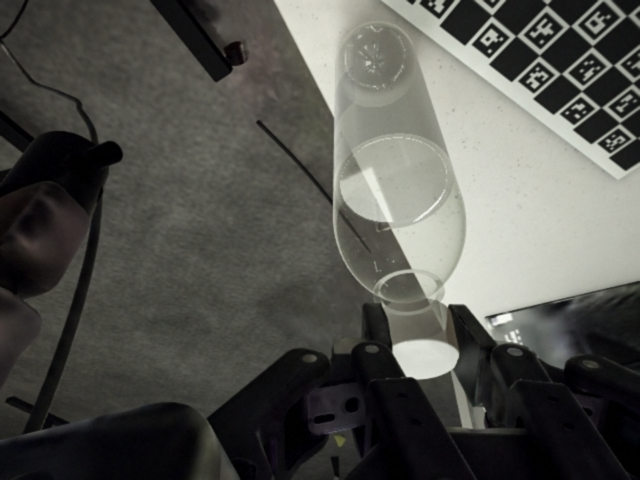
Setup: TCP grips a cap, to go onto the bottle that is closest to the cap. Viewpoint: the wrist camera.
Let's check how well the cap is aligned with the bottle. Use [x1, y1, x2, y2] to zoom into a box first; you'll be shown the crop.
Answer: [270, 170, 540, 440]
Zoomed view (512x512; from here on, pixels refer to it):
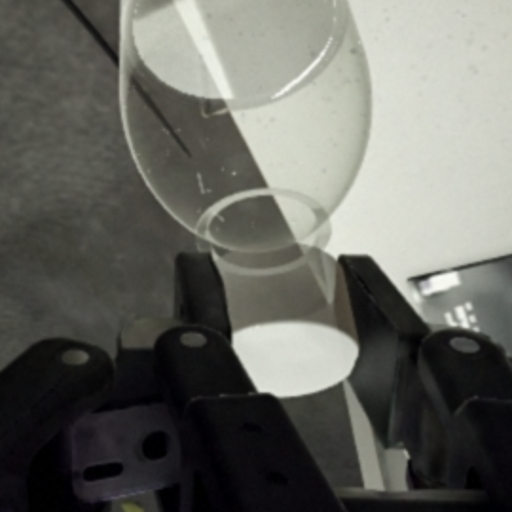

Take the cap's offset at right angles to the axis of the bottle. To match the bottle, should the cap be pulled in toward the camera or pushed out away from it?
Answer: Pushed out

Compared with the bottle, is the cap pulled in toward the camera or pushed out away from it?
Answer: Pulled in

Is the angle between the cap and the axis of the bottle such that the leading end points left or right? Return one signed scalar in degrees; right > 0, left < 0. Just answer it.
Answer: +0.2

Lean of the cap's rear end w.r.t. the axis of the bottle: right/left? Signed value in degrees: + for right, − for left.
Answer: -0.2

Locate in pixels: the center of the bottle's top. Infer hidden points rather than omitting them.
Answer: (263, 238)

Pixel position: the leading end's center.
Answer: (271, 284)

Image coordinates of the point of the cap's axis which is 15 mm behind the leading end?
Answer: (280, 350)

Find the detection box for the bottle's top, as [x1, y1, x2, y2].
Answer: [195, 194, 331, 277]

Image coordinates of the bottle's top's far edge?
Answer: (268, 276)

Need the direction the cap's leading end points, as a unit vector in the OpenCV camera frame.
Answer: [0.03, -0.71, 0.70]

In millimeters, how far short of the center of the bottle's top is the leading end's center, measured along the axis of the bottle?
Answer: 26.9 mm

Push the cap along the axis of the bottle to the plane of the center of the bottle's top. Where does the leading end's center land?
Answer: (256, 186)
